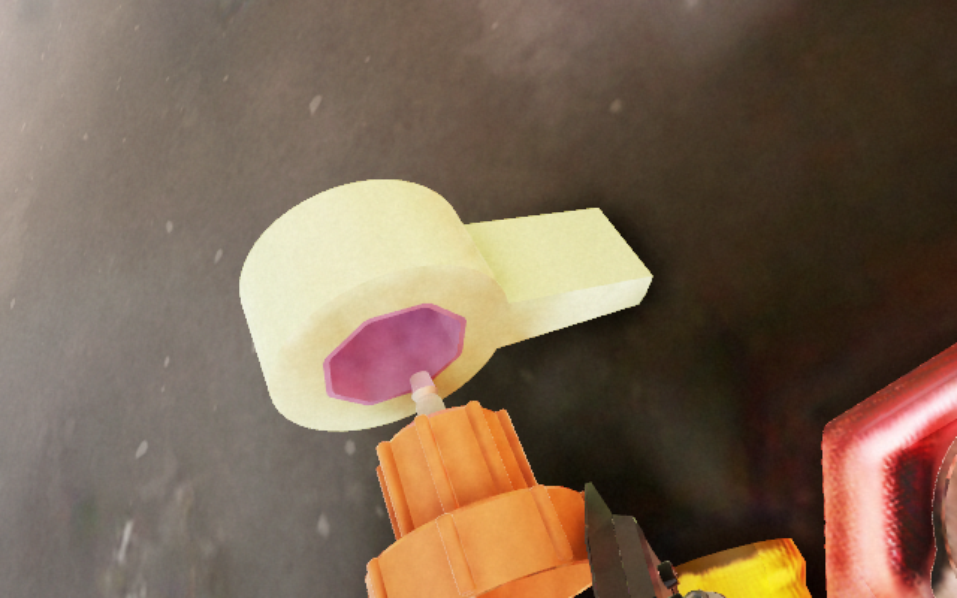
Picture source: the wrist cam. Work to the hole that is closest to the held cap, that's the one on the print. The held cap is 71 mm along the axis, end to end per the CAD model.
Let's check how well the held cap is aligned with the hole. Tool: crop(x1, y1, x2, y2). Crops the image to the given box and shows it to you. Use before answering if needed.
crop(150, 70, 610, 530)
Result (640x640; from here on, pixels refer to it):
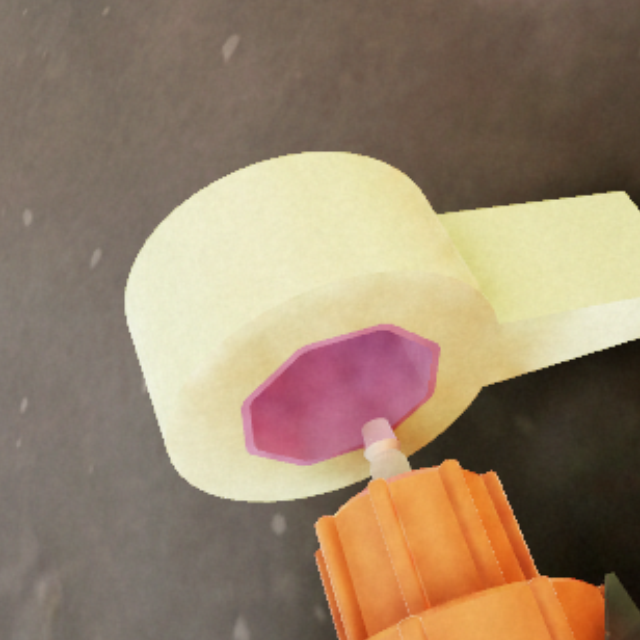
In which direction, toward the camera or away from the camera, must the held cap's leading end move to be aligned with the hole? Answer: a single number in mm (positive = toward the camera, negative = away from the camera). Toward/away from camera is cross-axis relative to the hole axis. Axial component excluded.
7.8
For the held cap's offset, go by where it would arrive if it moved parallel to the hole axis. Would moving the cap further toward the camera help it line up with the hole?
Yes
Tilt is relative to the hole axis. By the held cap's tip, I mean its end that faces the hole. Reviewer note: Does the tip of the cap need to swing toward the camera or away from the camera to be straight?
The tip needs to swing 2° away from the camera.
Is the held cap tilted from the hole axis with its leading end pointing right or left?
right
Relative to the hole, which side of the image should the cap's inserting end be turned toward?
Left
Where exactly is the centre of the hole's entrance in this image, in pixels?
(343, 399)
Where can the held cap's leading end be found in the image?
(374, 426)
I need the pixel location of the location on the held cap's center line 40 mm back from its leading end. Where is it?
(433, 593)
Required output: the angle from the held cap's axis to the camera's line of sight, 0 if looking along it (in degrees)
61°
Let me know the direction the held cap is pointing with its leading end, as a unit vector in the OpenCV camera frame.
[-0.34, -0.77, 0.54]
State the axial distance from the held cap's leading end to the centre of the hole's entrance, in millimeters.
4.8 mm
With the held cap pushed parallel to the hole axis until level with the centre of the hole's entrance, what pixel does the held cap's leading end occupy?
(367, 409)
